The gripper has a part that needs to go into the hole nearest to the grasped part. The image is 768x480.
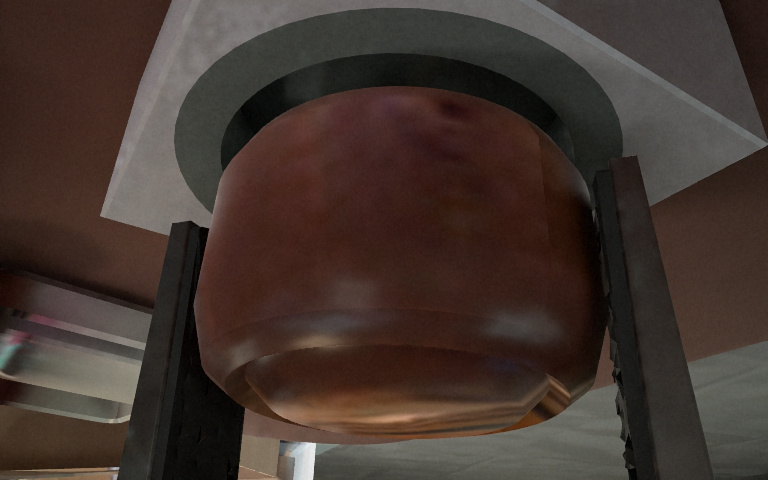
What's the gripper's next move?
Shift the part 1.3 mm left and 1.9 mm farther from the camera. Then slide it straight in.
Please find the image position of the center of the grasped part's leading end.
(402, 201)
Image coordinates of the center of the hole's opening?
(396, 182)
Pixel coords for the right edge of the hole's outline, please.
(569, 185)
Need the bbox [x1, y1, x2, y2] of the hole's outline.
[220, 53, 574, 261]
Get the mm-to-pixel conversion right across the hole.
5.0
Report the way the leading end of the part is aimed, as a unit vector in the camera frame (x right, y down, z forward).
[0.04, -0.87, 0.49]
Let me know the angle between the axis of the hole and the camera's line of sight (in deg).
55°
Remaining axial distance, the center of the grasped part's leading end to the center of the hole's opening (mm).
5.6 mm
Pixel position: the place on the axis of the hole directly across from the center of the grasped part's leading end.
(395, 206)
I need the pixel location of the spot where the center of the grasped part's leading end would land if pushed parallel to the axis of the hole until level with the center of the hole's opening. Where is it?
(402, 177)
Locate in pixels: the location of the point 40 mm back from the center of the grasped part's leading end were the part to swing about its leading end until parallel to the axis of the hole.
(398, 410)
